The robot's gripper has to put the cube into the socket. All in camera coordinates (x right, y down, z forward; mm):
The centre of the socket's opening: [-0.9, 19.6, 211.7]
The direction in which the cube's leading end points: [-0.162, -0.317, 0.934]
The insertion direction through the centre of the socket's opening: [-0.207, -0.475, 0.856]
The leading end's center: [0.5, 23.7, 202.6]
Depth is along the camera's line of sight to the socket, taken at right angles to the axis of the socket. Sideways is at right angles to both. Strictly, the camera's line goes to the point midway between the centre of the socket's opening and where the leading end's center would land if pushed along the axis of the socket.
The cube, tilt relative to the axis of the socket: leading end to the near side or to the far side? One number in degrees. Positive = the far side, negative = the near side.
10.4
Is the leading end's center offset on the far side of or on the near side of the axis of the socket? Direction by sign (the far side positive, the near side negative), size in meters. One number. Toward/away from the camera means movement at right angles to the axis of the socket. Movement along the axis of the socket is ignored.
-0.0010
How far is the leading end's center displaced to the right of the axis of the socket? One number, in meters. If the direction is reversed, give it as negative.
-0.0004
